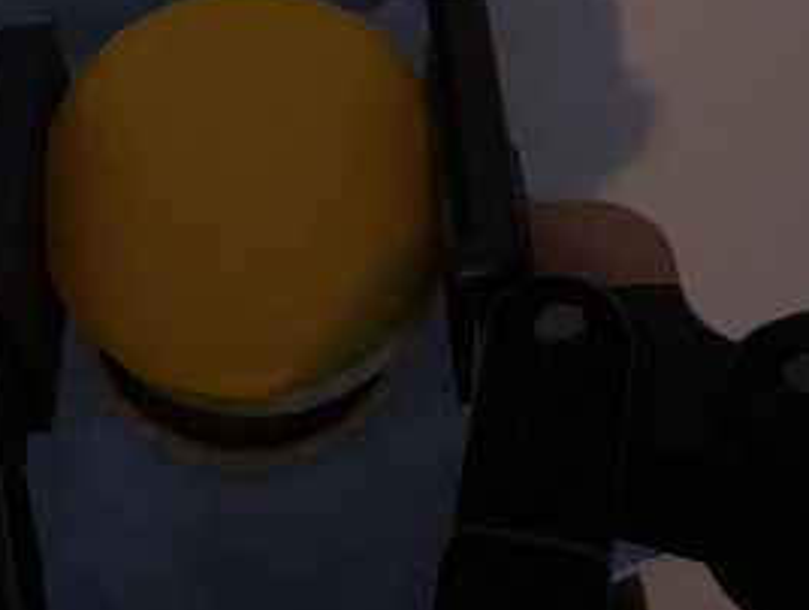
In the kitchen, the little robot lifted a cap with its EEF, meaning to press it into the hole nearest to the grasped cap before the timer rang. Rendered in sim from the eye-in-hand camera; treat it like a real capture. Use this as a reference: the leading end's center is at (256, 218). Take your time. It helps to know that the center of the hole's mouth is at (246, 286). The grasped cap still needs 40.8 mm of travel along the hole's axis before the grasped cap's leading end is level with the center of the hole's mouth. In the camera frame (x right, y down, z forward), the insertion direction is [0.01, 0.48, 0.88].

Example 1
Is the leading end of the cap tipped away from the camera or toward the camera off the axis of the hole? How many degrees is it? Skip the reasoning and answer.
Away, 5°

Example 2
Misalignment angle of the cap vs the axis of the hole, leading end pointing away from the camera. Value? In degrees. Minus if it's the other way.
5

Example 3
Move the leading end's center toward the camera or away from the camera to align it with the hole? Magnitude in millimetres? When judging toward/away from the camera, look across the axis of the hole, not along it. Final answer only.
Away, 5.1 mm

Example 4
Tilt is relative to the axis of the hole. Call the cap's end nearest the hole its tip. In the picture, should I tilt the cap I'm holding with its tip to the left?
Yes

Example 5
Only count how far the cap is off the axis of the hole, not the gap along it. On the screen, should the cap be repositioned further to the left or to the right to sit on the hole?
It should be repositioned further to the left.

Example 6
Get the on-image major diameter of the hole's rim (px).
321 px

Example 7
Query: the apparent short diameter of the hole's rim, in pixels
311 px

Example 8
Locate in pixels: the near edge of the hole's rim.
(255, 450)

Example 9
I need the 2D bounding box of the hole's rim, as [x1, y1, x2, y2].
[86, 138, 406, 450]

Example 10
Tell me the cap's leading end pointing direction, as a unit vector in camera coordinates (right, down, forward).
[0.08, 0.39, 0.92]

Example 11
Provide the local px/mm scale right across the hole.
7.5

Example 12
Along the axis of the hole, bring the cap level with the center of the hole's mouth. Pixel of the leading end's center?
(261, 323)

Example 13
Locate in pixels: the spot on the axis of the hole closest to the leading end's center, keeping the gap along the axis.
(238, 175)

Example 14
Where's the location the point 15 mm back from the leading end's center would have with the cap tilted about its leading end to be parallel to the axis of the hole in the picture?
(254, 167)
